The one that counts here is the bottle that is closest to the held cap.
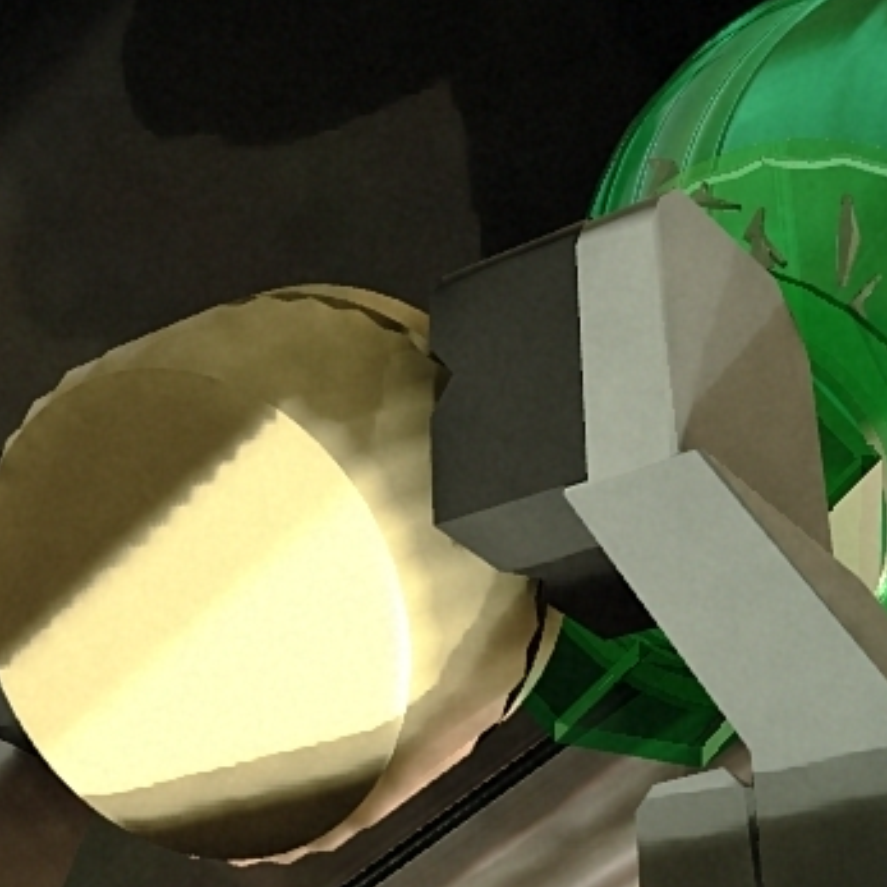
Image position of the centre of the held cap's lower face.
(340, 528)

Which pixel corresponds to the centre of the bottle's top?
(626, 579)

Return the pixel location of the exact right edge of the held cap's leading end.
(571, 574)

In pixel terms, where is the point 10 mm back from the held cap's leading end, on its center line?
(257, 574)

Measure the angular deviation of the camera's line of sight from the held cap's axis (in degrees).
33

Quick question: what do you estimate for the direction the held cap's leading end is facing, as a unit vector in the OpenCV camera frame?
[0.51, -0.20, 0.84]

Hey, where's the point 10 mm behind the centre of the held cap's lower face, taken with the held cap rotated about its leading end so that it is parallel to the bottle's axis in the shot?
(260, 580)

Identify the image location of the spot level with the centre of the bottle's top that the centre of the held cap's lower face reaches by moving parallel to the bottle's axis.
(409, 482)

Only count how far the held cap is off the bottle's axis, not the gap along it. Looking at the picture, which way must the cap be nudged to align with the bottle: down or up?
Down

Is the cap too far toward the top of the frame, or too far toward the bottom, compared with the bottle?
Too far toward the top

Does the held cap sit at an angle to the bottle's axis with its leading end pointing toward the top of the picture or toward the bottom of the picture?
Down

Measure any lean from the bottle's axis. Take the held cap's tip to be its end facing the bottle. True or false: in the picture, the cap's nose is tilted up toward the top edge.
False

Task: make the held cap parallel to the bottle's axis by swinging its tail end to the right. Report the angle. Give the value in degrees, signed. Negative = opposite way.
+1

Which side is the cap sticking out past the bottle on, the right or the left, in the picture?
left

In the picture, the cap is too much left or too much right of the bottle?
Too much left
